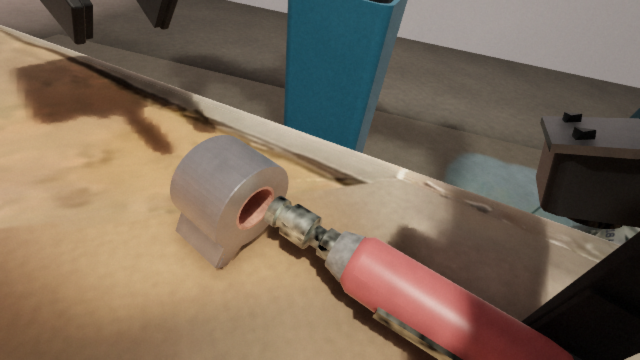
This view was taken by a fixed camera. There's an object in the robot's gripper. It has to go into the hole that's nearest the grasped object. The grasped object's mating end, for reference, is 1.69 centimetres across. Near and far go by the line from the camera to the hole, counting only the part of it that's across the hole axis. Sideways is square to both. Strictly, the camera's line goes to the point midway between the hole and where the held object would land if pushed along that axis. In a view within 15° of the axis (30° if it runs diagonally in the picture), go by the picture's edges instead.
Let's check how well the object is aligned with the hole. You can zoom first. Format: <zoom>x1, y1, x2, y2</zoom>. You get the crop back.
<zoom>220, 130, 430, 340</zoom>
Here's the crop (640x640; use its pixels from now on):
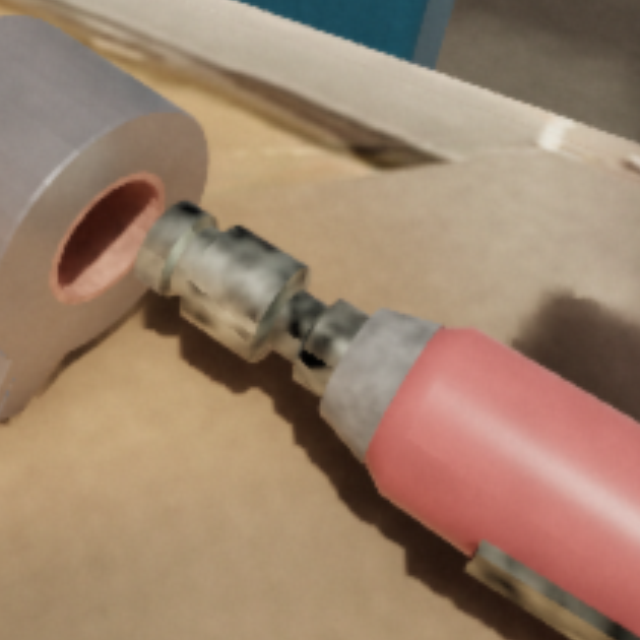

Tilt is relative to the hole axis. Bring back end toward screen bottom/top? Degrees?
Toward screen bottom, 3°

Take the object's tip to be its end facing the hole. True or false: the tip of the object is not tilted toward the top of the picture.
True
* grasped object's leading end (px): (160, 237)
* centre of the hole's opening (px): (111, 238)
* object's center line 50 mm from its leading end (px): (428, 409)
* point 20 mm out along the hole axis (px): (201, 307)
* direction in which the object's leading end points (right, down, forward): [-0.83, -0.46, 0.32]
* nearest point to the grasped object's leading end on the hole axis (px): (142, 262)
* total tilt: 4°
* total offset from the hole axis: 5.0 mm
